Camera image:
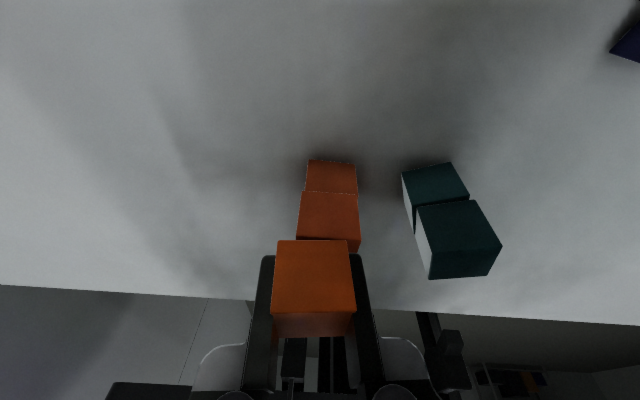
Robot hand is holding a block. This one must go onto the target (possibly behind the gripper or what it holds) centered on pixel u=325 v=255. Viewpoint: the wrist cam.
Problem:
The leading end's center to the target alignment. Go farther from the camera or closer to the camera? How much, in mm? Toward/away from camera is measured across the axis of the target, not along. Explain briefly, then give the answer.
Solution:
Leading end at (311, 257), target at (325, 255)
Gap along the axis ≈ 2.6 mm
Pushed straight on, it lands at (311, 252)
Its miss has a component of 3.1 px closer to the camera
Scale that way ≈ 1.26 px/mm
Offset = 3.1 / 1.26 = 2.5 mm
=> 2.5 mm farther
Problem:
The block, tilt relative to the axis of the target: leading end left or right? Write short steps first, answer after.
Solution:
Leading end at (311, 257)
20 mm back along its center line: (312, 308)
If it were straight, that would be at (307, 309)
The difference has a component of 4.7 px right
At about 2.9 px/mm, that's 4.7 / 2.9 = 1.6 mm
Its rear end leans asin(1.6 / 20) = 5° that way, so its leading end points left
=> left
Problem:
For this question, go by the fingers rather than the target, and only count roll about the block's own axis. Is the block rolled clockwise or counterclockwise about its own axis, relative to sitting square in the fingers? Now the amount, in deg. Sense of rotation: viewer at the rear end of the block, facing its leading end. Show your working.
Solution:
Across its leading end, its midline runs from (279, 257) to (342, 257)
Square in the fingers, that would run from (279, 258) to (342, 257)
So it's rolled about 1° clockwise
=> 1 degree clockwise
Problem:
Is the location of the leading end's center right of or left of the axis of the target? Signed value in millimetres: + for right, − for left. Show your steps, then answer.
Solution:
Leading end at (311, 257), target at (325, 255)
Gap along the axis ≈ 2.6 mm
Pushed straight on, it lands at (311, 252)
Its miss has a component of 14.4 px left
Scale that way ≈ 2.4 px/mm
Offset = 14.4 / 2.4 = 6.0 mm
=> -6.0
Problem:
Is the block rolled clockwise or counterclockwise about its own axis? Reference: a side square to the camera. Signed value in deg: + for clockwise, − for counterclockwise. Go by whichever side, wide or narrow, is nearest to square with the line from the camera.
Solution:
3
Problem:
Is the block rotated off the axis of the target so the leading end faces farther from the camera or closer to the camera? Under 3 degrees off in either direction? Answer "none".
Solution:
none
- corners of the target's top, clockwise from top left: (295, 235), (362, 240), (351, 272), (295, 268)
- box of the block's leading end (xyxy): [277, 239, 347, 273]
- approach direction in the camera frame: [0.04, -0.72, 0.69]
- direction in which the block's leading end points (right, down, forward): [-0.05, -0.70, 0.71]
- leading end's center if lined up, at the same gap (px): (325, 261)
